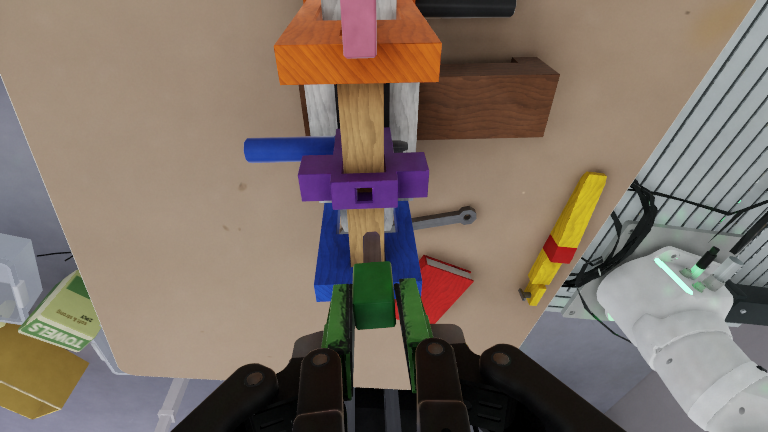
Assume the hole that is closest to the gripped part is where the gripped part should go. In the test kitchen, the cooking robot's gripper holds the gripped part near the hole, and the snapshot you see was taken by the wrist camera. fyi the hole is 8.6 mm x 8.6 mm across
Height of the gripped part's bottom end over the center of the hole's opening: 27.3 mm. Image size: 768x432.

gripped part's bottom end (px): (371,235)
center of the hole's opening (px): (364,195)
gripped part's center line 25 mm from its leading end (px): (373,269)
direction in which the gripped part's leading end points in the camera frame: [-0.05, -0.55, 0.83]
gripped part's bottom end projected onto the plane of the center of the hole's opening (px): (370,203)
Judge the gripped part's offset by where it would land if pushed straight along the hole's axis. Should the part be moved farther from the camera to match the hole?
No
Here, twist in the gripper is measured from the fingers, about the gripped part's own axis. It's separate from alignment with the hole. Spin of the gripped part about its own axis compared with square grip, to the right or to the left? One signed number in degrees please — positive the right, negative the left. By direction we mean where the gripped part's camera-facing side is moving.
-1.8
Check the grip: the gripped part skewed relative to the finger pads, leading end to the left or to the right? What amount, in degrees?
0.2 degrees right
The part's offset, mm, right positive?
3.1 mm
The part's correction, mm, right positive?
-3.1 mm
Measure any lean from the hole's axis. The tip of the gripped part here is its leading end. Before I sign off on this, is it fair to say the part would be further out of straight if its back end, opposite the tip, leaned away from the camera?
No
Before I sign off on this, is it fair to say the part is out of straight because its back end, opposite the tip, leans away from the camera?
No
